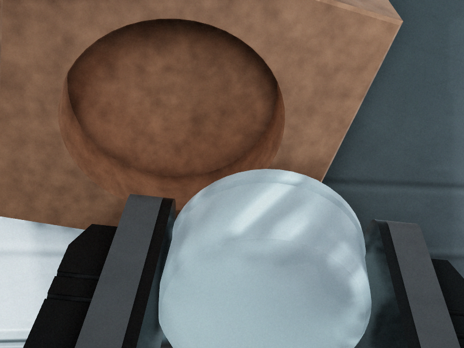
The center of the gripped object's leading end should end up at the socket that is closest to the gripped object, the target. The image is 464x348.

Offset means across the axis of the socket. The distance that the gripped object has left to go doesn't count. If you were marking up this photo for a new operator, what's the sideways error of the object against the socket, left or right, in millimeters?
Right, 13.5 mm
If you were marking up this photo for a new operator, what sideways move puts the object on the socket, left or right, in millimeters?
Left, 13.5 mm
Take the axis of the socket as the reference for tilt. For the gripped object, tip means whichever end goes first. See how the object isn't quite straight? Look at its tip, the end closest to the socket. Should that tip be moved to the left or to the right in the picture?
Left
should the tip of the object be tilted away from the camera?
no
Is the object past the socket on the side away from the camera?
Yes
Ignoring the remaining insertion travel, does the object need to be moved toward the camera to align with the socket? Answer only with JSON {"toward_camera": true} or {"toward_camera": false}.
{"toward_camera": true}
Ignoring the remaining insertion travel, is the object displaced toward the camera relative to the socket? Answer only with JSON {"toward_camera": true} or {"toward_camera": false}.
{"toward_camera": false}
